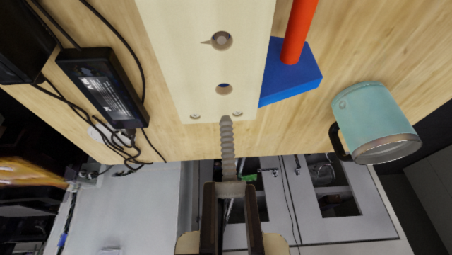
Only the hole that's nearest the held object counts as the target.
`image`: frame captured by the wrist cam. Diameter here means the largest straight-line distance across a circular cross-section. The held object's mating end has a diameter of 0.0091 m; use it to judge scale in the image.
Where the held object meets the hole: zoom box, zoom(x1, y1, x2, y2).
zoom(180, 40, 320, 180)
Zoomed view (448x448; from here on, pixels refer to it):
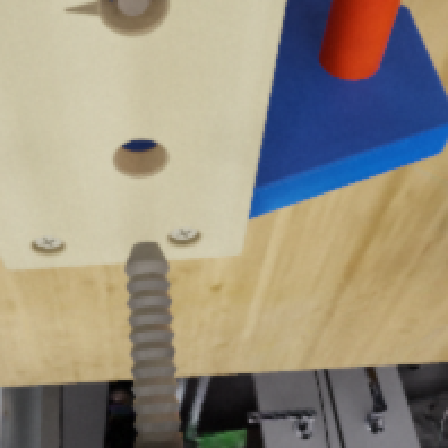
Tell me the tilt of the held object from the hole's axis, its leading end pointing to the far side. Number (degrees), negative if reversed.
-17
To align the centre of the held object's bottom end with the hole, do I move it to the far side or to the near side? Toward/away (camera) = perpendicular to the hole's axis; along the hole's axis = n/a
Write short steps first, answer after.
Leading end at [145, 245], hole at [140, 159]
Gap along the axis ≈ 27.9 mm
Pushed straight in, it lands at [138, 146]
Its miss has a component of 13.6 px to the near side
Scale that way ≈ 3.03 px/mm
Offset = 13.6 / 3.03 = 4.5 mm
Final answer: Far side
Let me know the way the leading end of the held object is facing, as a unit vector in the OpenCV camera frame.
[-0.06, -0.96, 0.26]
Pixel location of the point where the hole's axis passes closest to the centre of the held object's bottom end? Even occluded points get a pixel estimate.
[148, 258]
